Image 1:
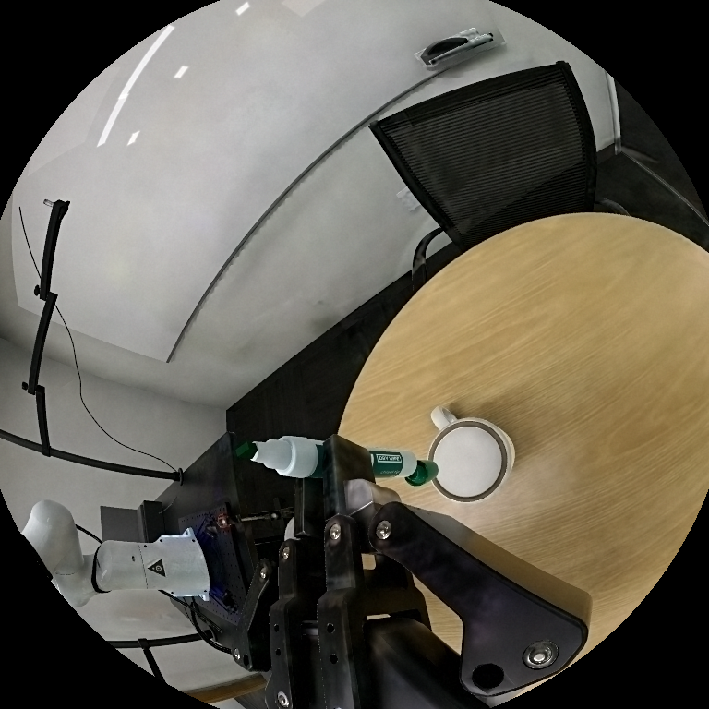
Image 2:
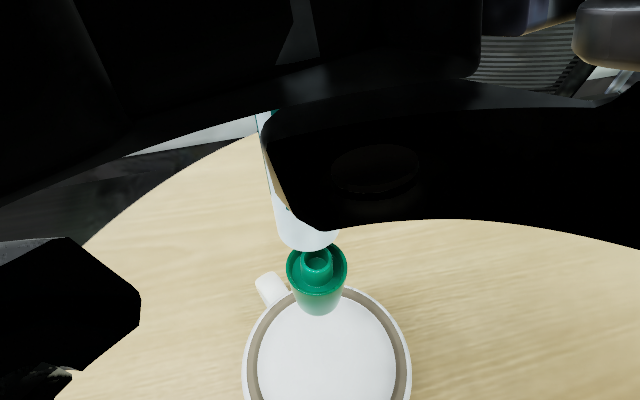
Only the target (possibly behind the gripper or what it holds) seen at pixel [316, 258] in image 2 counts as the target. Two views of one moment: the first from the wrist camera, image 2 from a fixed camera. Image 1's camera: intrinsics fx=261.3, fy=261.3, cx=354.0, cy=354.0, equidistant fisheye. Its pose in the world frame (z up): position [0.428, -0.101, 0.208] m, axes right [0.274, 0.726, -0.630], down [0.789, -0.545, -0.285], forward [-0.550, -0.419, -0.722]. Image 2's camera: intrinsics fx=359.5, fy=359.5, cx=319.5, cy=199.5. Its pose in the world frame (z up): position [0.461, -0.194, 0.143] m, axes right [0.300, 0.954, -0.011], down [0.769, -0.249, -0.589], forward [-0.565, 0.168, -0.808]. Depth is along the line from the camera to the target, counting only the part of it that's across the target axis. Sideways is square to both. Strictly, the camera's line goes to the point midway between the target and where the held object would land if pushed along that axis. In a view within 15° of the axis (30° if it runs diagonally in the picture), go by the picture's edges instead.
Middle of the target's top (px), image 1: (412, 473)
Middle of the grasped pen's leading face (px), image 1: (405, 463)
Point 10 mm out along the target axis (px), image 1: (405, 475)
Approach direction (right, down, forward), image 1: [0.63, 0.28, 0.72]
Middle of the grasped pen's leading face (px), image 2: (308, 226)
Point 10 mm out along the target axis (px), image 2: (315, 241)
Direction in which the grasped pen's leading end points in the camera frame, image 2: [0.03, 0.64, 0.77]
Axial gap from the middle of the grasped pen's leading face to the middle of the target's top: 5.1 mm
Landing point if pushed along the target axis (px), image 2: (309, 234)
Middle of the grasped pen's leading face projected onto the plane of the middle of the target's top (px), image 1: (408, 462)
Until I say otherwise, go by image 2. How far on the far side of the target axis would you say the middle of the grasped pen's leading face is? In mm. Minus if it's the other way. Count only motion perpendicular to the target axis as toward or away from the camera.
+7.9
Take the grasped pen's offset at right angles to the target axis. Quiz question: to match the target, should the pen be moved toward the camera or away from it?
Toward it
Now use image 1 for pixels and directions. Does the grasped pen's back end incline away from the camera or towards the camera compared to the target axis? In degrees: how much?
Away, 0.9°
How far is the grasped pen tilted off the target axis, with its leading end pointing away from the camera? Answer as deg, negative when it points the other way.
-0.9
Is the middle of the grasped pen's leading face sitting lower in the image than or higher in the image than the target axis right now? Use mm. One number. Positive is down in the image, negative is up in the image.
-7.9
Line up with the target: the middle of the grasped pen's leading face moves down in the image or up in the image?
Down
